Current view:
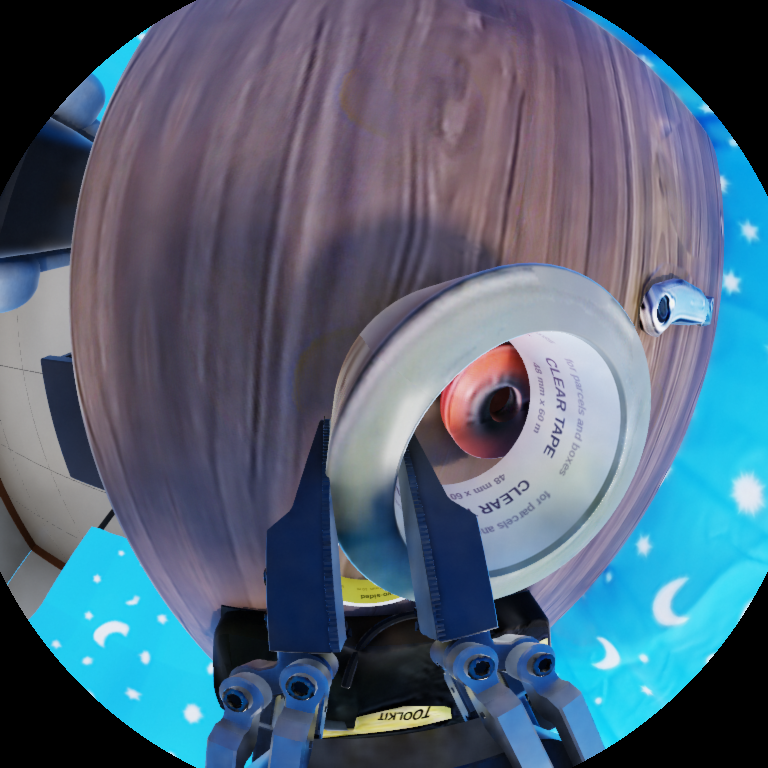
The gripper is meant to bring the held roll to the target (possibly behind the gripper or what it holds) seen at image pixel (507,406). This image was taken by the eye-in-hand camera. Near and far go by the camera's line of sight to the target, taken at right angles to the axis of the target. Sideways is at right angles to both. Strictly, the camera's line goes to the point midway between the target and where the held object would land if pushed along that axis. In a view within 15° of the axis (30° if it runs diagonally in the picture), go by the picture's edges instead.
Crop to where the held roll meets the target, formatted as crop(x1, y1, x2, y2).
crop(240, 200, 600, 560)
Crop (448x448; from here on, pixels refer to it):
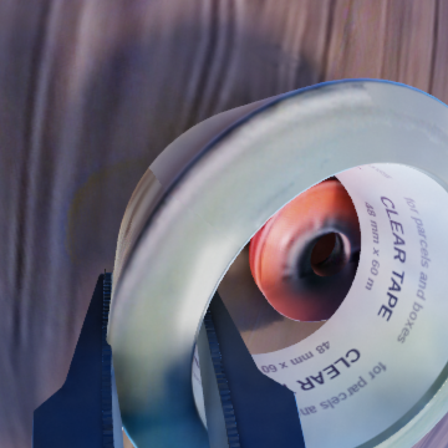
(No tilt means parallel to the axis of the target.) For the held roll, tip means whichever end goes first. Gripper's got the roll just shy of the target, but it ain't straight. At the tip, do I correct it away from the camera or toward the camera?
Toward
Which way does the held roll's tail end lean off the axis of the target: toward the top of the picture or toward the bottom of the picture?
up
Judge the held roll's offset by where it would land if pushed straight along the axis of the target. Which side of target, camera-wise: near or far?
Near.
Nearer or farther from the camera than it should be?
nearer
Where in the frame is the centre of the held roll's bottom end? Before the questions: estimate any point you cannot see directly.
[272, 261]
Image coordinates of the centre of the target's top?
[332, 256]
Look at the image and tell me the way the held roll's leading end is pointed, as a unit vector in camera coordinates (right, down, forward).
[-0.13, -0.23, 0.97]
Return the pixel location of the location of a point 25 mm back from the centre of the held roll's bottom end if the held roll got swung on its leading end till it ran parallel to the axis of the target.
[299, 292]
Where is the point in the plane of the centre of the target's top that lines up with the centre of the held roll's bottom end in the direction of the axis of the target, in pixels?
[264, 252]
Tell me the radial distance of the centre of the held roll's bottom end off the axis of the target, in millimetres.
33.1
